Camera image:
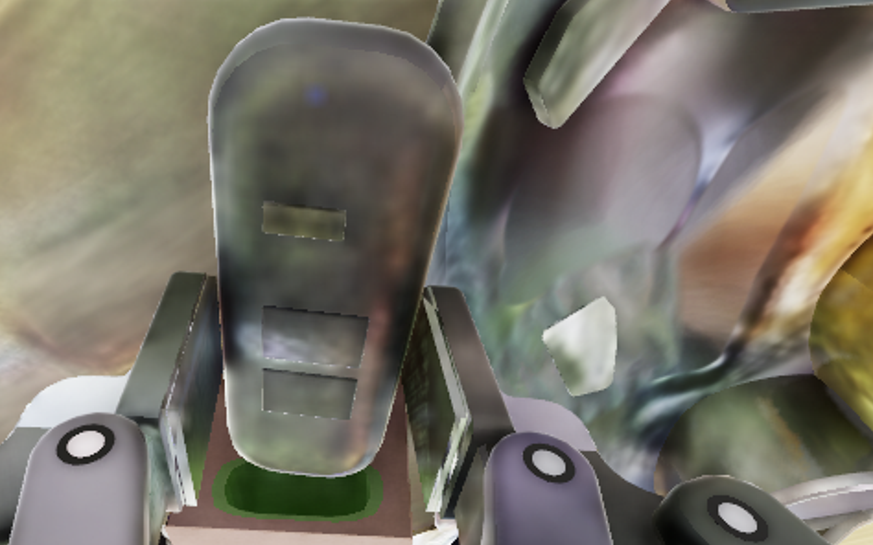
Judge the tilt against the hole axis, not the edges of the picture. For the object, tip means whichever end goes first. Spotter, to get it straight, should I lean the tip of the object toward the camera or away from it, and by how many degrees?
Toward the camera, 2°
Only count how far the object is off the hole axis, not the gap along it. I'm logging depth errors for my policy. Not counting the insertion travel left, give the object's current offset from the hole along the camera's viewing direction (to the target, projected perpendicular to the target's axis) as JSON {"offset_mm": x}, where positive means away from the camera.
{"offset_mm": 2}
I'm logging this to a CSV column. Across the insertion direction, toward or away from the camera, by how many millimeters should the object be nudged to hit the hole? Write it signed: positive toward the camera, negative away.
2
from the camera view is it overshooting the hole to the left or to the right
to the right
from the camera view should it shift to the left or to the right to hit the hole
to the left
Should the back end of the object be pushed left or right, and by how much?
Left, 7°
